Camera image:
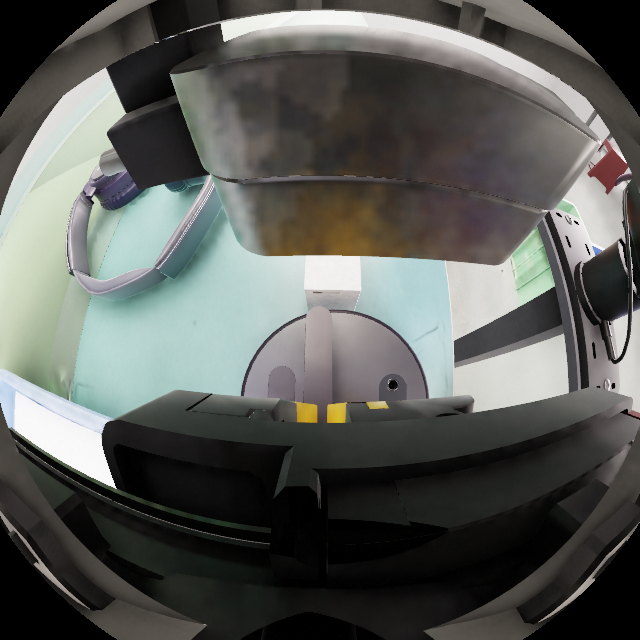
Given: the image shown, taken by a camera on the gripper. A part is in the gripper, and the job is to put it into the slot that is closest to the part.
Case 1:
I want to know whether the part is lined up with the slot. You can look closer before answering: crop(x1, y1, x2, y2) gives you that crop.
crop(260, 260, 400, 400)
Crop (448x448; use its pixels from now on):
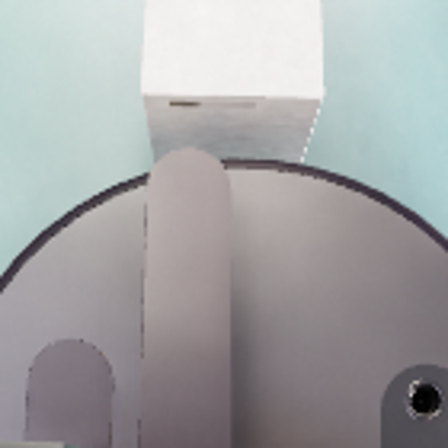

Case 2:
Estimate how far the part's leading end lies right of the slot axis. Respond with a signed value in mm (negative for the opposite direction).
-3.4

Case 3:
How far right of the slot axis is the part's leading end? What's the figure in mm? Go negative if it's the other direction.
-3.4

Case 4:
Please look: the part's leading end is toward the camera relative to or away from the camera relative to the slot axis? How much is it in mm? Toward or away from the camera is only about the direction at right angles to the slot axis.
Away, 0.3 mm

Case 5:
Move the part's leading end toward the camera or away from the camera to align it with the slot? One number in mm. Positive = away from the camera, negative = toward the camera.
-0.3

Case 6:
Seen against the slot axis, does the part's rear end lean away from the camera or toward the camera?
Toward

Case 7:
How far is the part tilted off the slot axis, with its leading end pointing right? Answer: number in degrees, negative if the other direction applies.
-1
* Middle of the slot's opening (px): x=212, y=104
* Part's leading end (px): x=189, y=150
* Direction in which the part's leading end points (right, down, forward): [0.01, -0.93, 0.37]
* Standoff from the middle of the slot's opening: 7.4 mm
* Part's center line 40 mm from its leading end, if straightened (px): x=181, y=420
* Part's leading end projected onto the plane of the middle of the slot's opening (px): x=190, y=104
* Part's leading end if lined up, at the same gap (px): x=211, y=150
